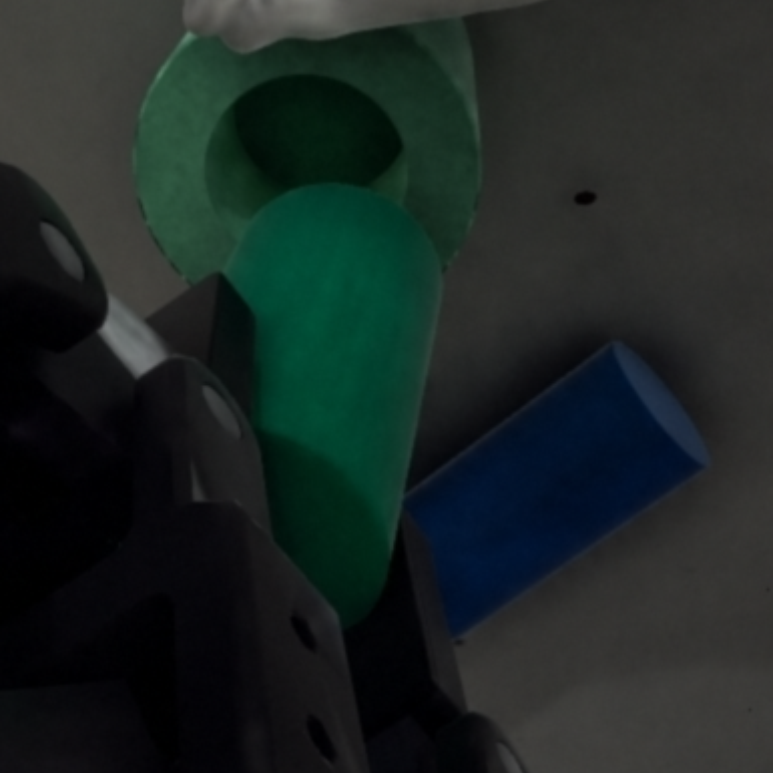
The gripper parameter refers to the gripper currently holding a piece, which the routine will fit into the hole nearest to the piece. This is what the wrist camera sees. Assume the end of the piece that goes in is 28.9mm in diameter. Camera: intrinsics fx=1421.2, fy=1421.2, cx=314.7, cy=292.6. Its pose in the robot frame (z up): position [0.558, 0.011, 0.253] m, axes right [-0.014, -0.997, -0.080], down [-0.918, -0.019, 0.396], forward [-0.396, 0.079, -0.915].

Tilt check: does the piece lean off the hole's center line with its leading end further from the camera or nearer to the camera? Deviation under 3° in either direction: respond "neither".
nearer
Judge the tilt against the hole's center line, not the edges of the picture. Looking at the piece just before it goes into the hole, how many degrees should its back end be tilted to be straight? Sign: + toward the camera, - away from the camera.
+5°
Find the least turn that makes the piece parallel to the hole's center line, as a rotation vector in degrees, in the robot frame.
[5, 4, 0]
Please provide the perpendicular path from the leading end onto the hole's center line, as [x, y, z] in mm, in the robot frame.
[8.7, 5.9, 0.0]
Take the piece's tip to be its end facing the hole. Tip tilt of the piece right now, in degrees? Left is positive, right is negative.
-4°
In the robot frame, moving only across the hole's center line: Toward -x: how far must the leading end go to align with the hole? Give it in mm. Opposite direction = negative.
-8.7
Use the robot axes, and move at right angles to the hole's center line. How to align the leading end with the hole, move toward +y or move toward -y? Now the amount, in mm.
+y, 5.9 mm
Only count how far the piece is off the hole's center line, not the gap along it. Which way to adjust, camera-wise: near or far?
Near.
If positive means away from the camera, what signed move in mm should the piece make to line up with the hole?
-7.2 mm
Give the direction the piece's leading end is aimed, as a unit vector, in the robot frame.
[0.06, -0.08, -0.99]
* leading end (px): (337, 279)
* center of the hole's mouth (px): (305, 173)
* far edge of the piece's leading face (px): (317, 367)
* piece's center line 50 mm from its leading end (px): (267, 488)
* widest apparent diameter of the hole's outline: 204 px
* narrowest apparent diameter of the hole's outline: 192 px
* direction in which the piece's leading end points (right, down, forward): [0.16, -0.45, 0.88]
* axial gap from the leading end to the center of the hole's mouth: 19.1 mm
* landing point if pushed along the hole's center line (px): (346, 229)
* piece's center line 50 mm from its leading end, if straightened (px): (305, 464)
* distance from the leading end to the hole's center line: 10.5 mm
